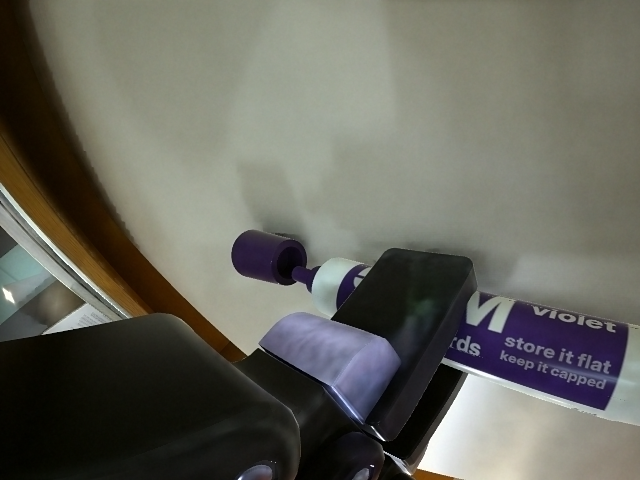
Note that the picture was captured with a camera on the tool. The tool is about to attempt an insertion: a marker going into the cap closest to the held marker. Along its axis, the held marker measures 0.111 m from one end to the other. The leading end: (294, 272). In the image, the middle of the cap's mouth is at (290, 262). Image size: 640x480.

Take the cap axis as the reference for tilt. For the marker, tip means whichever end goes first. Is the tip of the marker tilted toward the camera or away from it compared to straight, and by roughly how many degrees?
Away from the camera, 3°
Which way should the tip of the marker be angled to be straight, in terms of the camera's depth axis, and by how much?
Toward the camera, 3°
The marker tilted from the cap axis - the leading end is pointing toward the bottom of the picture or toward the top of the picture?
up
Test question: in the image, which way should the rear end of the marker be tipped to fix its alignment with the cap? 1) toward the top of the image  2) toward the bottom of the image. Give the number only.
1
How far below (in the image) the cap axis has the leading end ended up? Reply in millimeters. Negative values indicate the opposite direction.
2.6
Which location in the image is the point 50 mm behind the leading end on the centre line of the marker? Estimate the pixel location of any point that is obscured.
(426, 316)
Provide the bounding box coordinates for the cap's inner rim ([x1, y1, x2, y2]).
[276, 246, 302, 279]
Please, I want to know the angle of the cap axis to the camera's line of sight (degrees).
41°
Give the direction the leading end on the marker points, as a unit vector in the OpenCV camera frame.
[-0.65, -0.13, 0.75]
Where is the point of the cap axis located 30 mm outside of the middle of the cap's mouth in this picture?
(360, 279)
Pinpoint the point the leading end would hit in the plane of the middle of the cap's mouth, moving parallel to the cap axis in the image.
(289, 270)
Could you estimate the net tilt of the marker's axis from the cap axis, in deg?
4°
